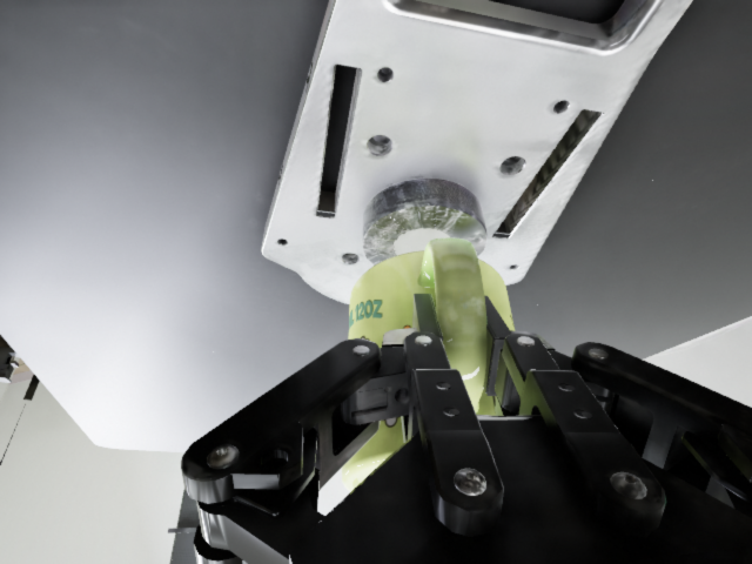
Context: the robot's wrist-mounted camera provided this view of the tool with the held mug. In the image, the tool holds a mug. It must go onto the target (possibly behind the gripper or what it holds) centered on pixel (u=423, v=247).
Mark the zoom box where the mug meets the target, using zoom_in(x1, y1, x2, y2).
zoom_in(250, 150, 530, 430)
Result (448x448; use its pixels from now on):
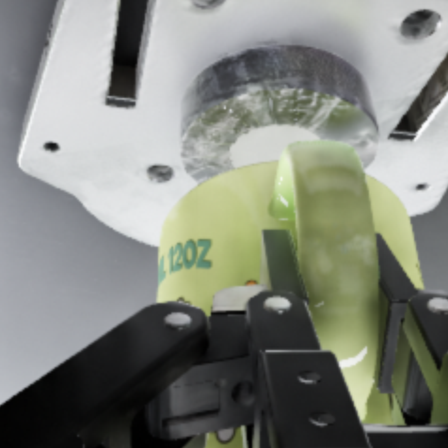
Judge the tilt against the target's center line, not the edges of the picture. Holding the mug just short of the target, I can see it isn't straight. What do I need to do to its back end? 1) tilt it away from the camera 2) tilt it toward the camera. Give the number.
1
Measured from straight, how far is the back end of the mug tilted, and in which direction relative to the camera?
8.2°, toward the camera
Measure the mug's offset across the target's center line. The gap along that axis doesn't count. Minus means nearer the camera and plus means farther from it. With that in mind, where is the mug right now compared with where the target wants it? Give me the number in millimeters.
+8.4 mm
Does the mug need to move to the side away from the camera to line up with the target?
No
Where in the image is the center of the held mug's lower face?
(283, 242)
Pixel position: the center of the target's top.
(278, 155)
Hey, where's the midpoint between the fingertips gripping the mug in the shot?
(317, 268)
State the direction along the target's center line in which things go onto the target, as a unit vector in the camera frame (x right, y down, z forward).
[-0.01, -0.86, 0.52]
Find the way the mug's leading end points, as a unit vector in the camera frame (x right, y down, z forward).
[0.01, -0.78, 0.63]
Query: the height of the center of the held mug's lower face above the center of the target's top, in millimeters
31.0 mm
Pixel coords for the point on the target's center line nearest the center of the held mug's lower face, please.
(283, 230)
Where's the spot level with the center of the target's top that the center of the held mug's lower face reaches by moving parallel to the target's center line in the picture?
(277, 169)
